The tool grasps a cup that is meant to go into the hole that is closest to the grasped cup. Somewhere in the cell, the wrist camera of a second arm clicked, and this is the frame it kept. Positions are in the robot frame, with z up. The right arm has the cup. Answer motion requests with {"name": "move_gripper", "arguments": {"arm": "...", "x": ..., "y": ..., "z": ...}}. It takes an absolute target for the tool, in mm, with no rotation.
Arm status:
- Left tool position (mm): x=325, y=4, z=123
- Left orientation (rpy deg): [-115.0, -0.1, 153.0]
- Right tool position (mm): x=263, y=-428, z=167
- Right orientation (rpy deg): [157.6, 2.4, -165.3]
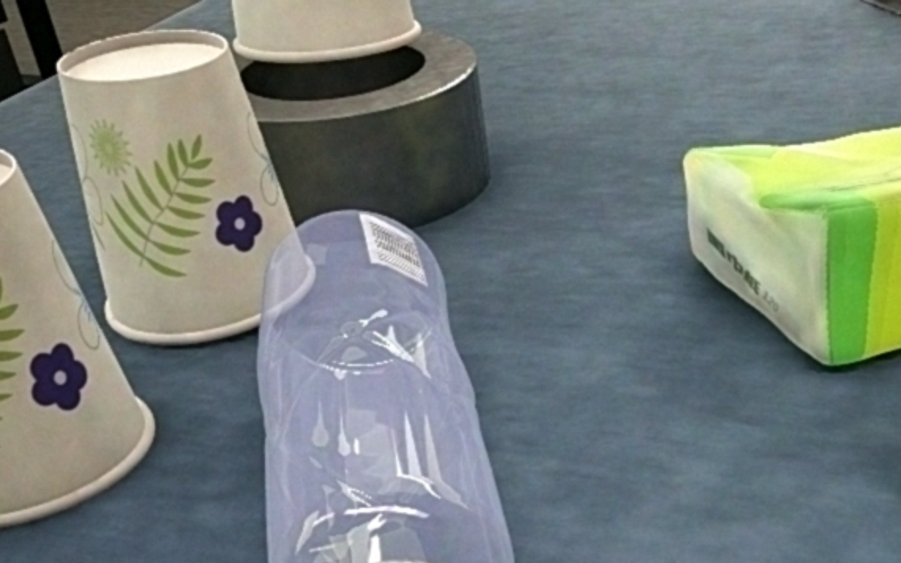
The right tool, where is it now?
x=263, y=-428, z=167
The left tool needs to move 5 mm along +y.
{"name": "move_gripper", "arguments": {"arm": "left", "x": 325, "y": 9, "z": 123}}
